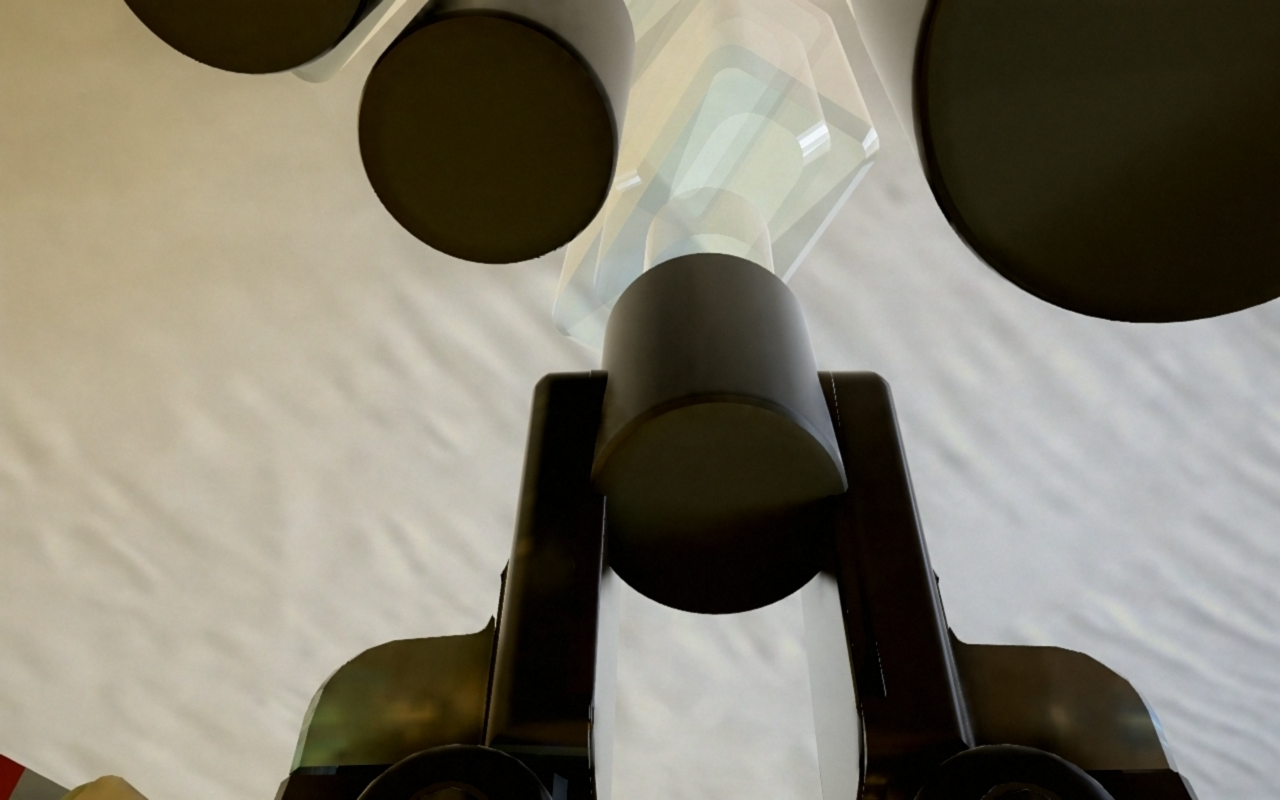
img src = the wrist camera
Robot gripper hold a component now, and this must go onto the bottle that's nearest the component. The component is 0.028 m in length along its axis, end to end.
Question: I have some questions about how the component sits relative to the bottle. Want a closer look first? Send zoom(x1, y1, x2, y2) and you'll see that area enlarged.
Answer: zoom(420, 90, 970, 640)
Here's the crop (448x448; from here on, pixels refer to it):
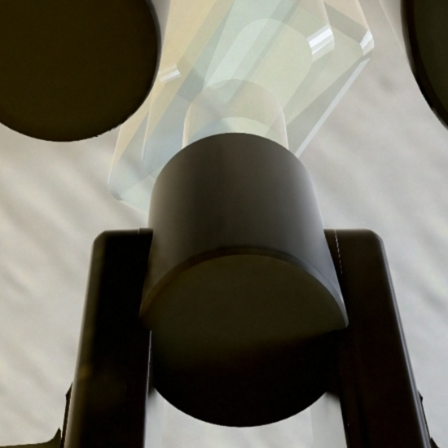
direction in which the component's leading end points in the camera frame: [0.02, -0.48, 0.88]
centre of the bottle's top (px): [235, 168]
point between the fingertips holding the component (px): [235, 295]
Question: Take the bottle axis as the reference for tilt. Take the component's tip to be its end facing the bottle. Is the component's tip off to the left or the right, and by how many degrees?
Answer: The left, 2°
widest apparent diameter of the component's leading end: 167 px
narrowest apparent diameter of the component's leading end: 149 px
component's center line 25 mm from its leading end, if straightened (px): [234, 341]
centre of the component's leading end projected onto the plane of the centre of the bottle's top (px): [233, 205]
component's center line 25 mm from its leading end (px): [241, 331]
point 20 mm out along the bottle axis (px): [236, 260]
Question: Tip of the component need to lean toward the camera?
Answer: Yes
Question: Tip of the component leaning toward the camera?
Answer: No
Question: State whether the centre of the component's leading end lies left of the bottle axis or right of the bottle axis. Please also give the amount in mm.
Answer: left, 0.3 mm
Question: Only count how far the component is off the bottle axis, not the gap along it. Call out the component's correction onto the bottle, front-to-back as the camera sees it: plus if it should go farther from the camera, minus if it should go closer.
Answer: -4.8 mm
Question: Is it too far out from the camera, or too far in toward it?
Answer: Too far out from the camera, 4.8 mm.
